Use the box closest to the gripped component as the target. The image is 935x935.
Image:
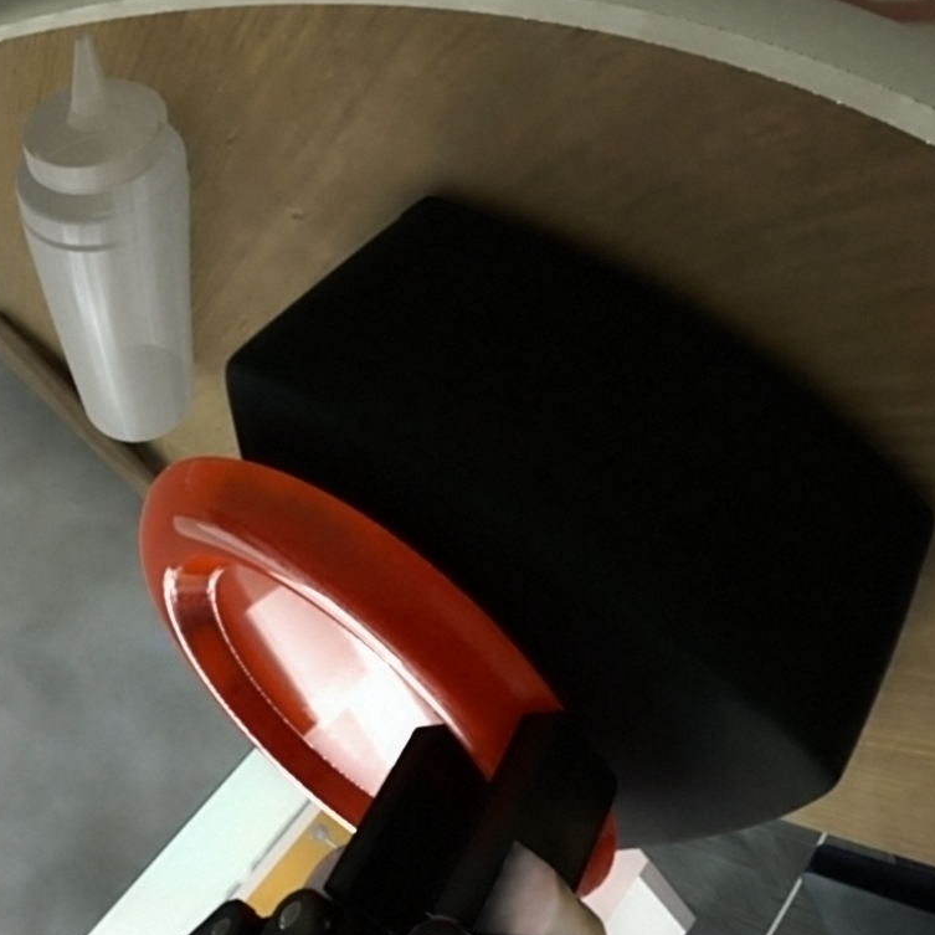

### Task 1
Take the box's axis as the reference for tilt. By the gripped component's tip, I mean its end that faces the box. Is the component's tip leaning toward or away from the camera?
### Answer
It's leaning away from the camera.
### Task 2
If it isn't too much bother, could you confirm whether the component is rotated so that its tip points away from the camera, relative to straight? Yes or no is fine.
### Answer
Yes
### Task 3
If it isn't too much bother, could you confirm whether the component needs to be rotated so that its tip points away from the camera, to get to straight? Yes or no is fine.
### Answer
No
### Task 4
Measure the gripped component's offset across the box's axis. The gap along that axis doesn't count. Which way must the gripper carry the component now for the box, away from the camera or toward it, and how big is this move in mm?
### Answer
Away from the camera, 1.7 mm.
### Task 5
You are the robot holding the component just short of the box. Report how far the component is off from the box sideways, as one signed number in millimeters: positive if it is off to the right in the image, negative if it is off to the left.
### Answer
-18.1 mm
